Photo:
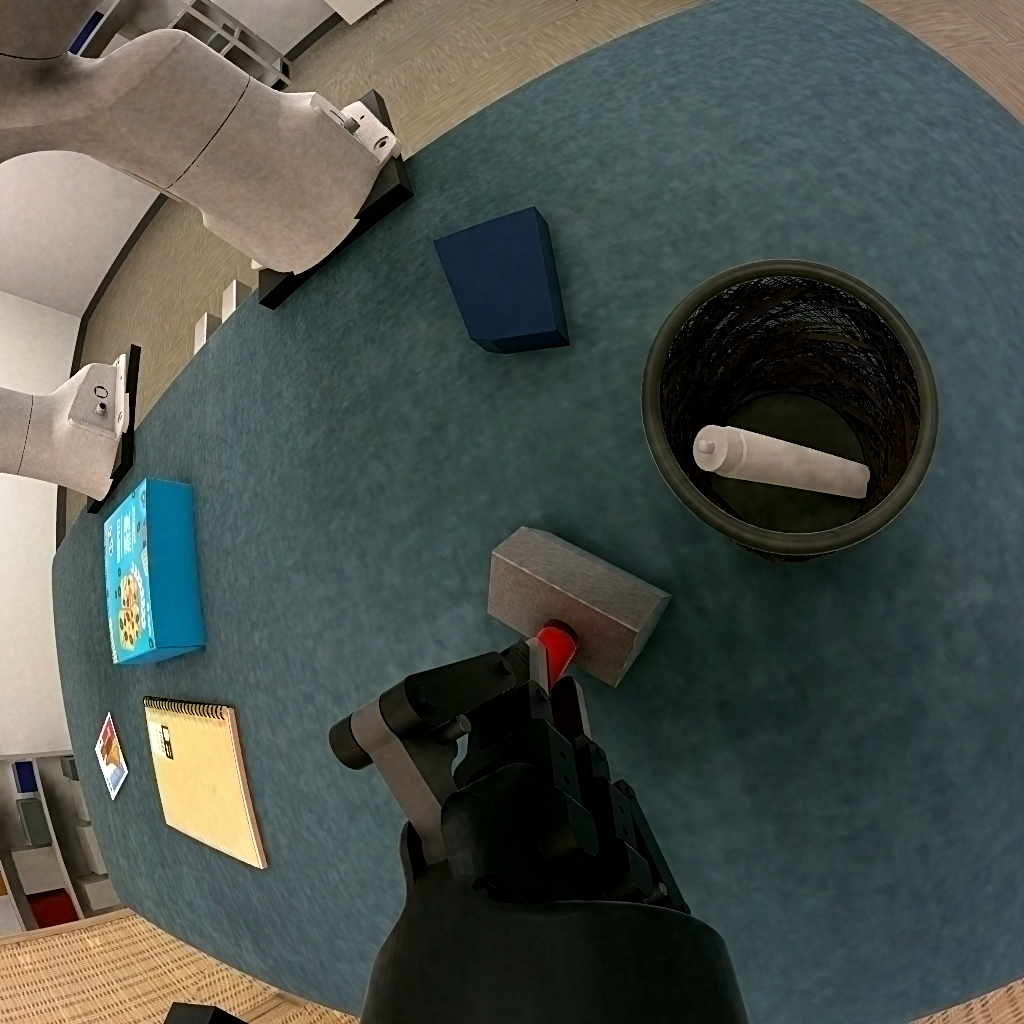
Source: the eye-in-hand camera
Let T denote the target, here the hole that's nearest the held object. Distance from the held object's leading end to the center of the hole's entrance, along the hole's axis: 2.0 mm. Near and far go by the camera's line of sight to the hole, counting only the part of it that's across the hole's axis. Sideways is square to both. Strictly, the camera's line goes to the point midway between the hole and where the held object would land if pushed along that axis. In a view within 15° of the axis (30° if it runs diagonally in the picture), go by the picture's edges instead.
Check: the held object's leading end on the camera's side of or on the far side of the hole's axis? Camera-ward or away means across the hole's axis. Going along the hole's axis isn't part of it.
far side
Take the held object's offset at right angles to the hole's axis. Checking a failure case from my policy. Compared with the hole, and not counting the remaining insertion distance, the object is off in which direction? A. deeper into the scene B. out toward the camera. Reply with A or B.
A
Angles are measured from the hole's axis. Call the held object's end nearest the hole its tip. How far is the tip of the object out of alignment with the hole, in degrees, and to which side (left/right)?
6 degrees, left
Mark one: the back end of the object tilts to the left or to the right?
right
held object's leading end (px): [558, 640]
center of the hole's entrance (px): [561, 635]
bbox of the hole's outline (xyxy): [543, 618, 579, 651]
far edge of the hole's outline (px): [553, 644]
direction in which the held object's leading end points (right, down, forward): [0.49, -0.50, 0.71]
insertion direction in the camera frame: [0.58, -0.45, 0.68]
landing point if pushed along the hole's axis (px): [560, 638]
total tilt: 6 degrees
